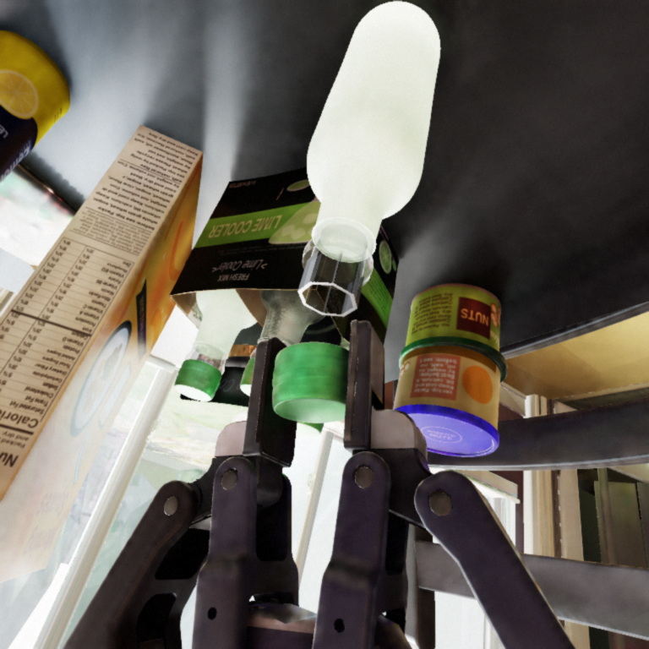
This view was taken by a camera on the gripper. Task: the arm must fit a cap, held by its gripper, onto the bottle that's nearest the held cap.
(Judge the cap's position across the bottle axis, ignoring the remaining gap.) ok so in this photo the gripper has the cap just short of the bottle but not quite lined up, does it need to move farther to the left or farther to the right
farther to the left

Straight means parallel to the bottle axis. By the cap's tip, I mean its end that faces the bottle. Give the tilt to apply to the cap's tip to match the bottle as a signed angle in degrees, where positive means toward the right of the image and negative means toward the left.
+12°

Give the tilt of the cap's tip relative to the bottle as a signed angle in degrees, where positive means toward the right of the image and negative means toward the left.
-12°
